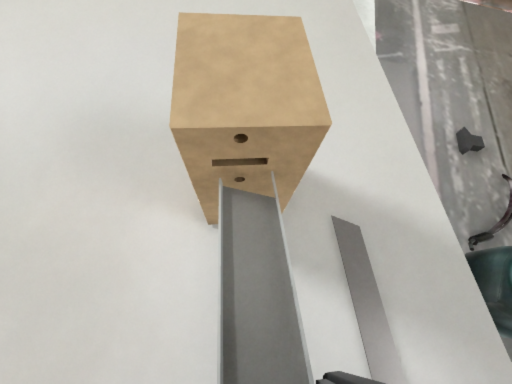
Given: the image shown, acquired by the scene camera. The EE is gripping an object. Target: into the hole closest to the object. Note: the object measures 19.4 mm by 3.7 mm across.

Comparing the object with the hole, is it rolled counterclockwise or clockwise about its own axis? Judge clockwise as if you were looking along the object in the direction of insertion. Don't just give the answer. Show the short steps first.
Across its leading end, its midline runs from (220, 181) to (273, 174)
Matched to the hole, that would run from (219, 178) to (273, 177)
So it's rolled about 8° counterclockwise
=> Counterclockwise
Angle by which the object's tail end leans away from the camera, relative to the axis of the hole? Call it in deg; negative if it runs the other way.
-14
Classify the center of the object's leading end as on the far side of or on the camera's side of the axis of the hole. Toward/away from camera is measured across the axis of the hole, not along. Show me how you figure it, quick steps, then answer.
Leading end at (246, 177), hole at (240, 162)
Gap along the axis ≈ 4.8 mm
Pushed straight in, it lands at (245, 166)
Its miss has a component of 4.7 px away from the camera
Scale that way ≈ 1.45 px/mm
Offset = 4.7 / 1.45 = 3.2 mm
=> Far side
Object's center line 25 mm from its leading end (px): (252, 241)
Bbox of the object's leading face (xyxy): [219, 170, 273, 184]
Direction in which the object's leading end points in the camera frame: [-0.09, -0.78, 0.62]
